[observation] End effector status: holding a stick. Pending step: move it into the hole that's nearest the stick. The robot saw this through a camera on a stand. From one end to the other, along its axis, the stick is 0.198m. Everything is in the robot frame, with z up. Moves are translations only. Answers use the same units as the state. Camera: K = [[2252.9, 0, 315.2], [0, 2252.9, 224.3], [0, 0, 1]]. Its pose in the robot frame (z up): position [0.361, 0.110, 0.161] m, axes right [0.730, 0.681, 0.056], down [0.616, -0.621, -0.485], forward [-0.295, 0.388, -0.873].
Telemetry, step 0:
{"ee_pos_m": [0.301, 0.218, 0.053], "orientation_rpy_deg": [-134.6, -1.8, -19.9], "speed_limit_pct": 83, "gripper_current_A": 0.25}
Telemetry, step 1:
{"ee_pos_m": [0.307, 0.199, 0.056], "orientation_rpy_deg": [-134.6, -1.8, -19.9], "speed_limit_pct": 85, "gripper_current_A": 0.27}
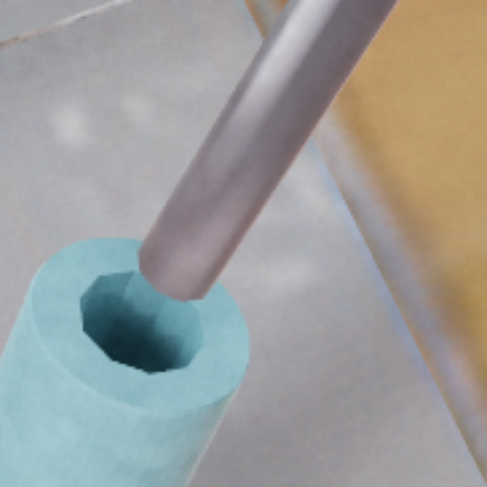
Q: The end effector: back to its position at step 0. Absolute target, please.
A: [0.301, 0.218, 0.053]
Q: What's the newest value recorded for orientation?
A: [-134.6, -1.8, -19.9]
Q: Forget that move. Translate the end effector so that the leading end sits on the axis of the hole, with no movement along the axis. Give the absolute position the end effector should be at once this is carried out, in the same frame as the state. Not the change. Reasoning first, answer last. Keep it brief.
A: Now at [0.307, 0.199, 0.056]
Move by [-0.002, 0.003, -0.001]
x: 0.307 - 0.002 = 0.305
y: 0.199 + 0.003 = 0.202
z: 0.056 - 0.001 = 0.055
Answer: [0.305, 0.202, 0.055]
